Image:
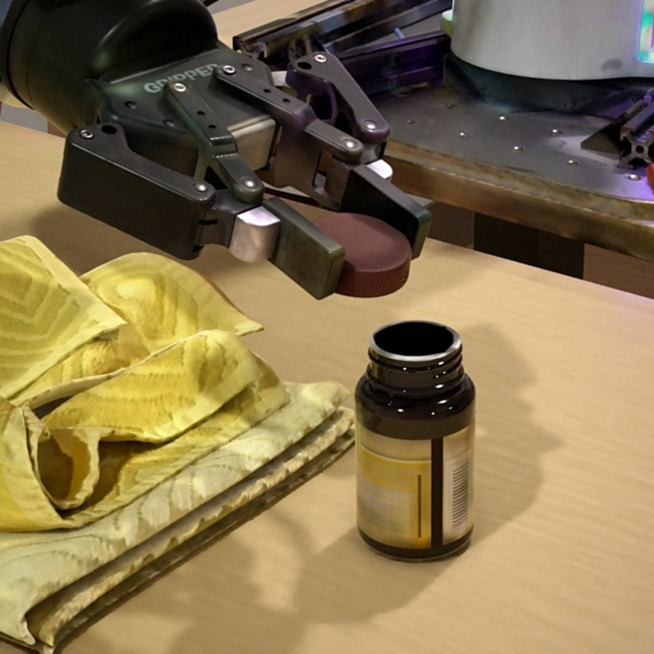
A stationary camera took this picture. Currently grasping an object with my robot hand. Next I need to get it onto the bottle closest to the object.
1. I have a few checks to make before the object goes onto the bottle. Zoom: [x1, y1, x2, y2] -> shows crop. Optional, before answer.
[210, 160, 560, 510]
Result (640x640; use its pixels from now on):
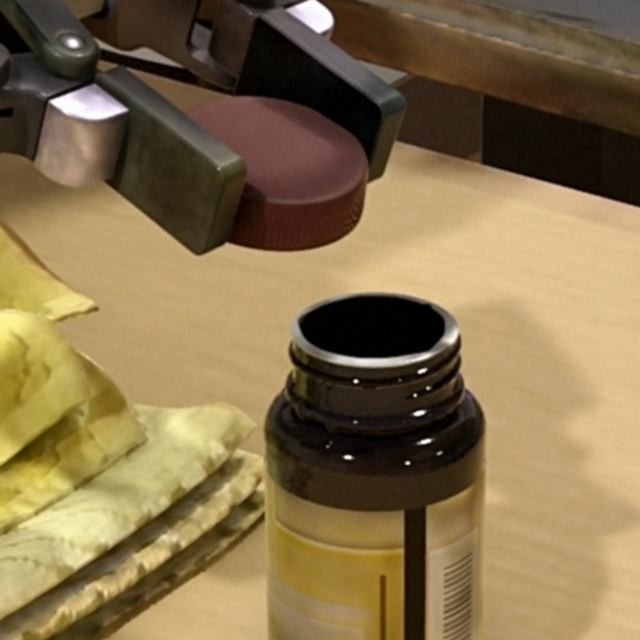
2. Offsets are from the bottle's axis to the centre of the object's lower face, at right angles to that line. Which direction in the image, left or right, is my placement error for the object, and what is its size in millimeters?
Left, 23.0 mm
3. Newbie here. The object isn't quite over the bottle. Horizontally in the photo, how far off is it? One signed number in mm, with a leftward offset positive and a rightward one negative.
+23.0 mm
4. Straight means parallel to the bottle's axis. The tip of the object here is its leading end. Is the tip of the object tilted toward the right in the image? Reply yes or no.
no
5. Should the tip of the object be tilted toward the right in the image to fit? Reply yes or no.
yes
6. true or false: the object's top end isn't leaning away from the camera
true
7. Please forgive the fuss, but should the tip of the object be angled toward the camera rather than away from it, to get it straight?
Yes
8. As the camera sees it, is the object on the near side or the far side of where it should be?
the near side
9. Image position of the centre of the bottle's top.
(374, 326)
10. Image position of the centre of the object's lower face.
(261, 193)
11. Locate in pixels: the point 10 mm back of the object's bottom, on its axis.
(268, 151)
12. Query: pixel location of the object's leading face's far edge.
(264, 139)
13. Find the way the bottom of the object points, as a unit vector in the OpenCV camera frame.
[-0.15, 0.81, 0.56]
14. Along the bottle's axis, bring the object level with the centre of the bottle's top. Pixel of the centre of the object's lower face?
(263, 349)
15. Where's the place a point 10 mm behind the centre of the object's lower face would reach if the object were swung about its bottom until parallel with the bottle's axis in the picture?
(260, 147)
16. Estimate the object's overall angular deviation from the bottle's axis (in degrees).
13.5
